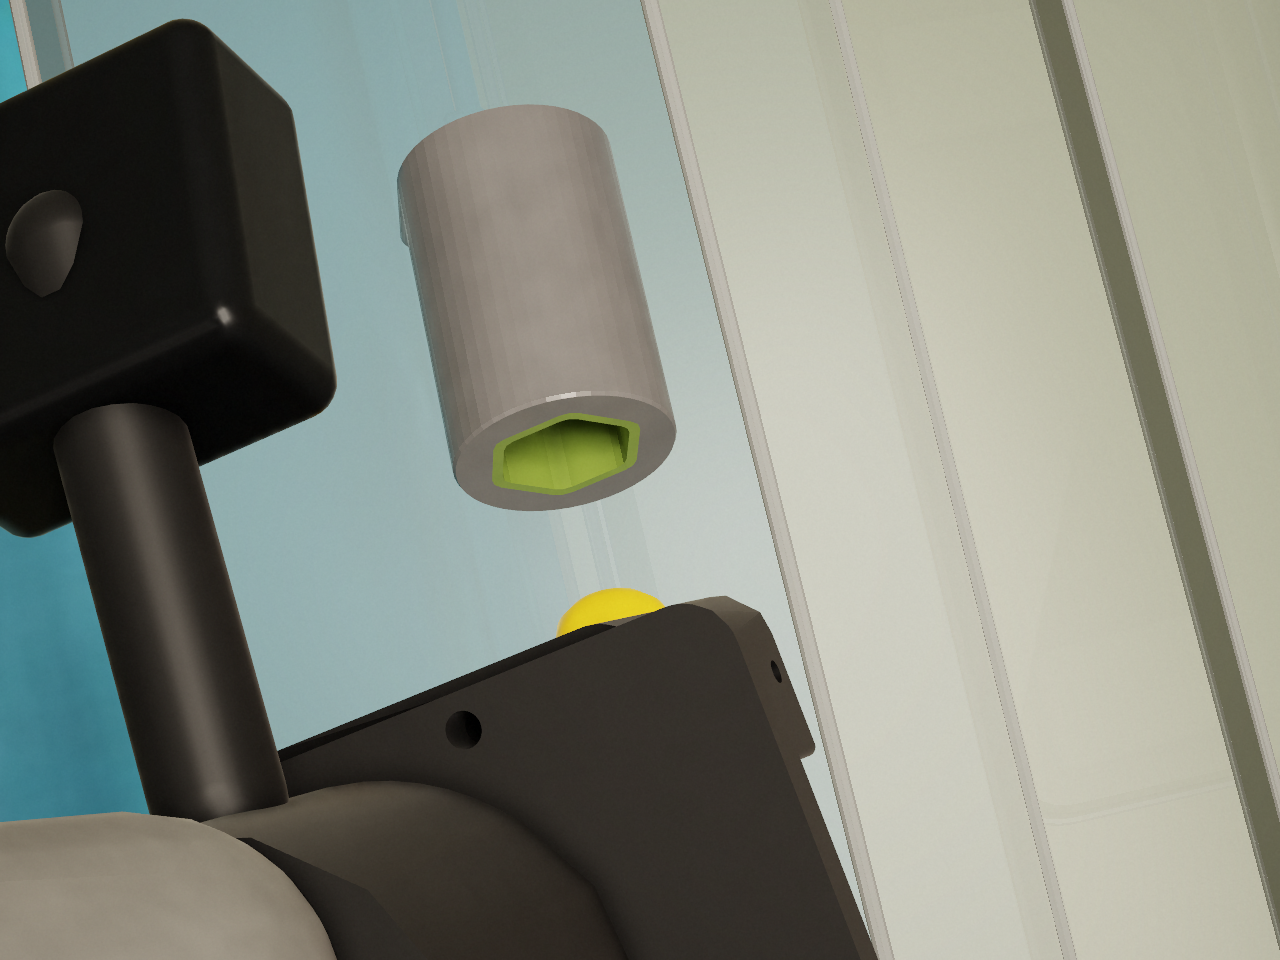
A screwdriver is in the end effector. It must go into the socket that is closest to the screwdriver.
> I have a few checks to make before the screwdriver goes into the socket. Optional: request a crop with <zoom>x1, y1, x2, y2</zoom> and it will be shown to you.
<zoom>460, 360, 770, 670</zoom>
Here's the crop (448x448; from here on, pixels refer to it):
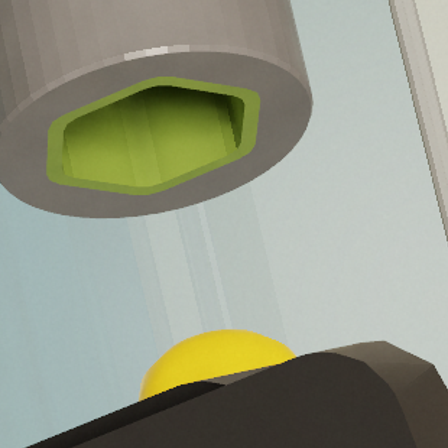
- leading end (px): (214, 352)
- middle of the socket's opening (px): (152, 137)
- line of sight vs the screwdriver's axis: 60°
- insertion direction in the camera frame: [-0.19, -0.86, 0.47]
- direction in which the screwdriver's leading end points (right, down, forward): [-0.17, -0.83, 0.52]
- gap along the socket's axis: 25.0 mm
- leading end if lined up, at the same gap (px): (201, 361)
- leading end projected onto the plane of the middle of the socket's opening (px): (165, 127)
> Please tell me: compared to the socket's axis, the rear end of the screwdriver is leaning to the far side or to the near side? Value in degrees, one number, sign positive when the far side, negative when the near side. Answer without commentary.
-3
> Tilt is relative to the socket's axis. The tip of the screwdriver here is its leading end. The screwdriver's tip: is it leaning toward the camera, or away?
away
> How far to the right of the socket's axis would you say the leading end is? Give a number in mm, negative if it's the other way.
1.4
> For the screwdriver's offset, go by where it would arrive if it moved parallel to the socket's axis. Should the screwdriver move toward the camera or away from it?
away
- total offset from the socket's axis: 1.9 mm
